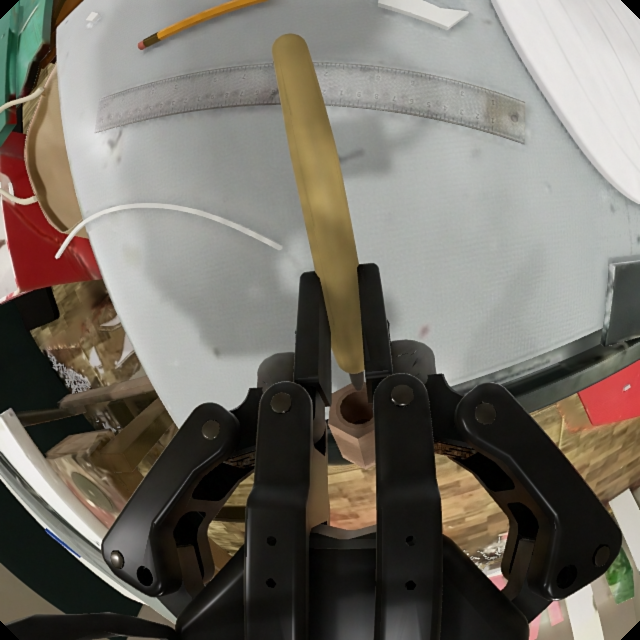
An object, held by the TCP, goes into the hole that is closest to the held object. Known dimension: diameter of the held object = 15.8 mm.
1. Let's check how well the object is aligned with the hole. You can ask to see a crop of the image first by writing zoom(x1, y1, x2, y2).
zoom(230, 280, 420, 470)
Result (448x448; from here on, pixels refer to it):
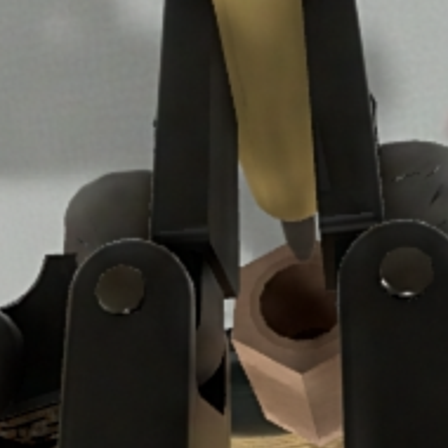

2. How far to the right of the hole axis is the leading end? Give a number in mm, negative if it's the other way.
1.9

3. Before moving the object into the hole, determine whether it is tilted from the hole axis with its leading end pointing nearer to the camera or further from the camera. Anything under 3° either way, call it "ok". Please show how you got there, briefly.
Leading end at (303, 253)
50 mm back along its center line: (267, 52)
If it were straight, that would be at (268, 71)
The difference has a component of 19.6 px further from the camera
At about 4.95 px/mm, that's 19.6 / 4.95 = 4.0 mm
Its tail end leans asin(4.0 / 50) = 5° that way, so its leading end points nearer to the camera
Answer: nearer

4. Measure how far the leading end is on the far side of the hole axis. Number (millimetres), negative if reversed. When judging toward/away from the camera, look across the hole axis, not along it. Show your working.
Leading end at (303, 253), hole at (302, 300)
Gap along the axis ≈ 3.6 mm
Pushed straight in, it lands at (305, 262)
Its miss has a component of 36.6 px further from the camera
Scale that way ≈ 4.51 px/mm
Offset = 36.6 / 4.51 = 8.1 mm
Answer: 8.1

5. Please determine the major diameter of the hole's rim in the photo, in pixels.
88

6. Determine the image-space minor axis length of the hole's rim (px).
76

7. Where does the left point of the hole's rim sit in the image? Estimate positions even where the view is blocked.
(259, 309)

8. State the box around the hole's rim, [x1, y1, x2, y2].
[259, 262, 346, 341]

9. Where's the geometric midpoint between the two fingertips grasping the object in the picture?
(265, 14)

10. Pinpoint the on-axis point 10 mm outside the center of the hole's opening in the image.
(297, 276)

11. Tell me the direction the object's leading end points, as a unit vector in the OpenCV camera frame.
[0.19, 0.73, 0.65]

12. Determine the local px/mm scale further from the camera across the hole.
4.6
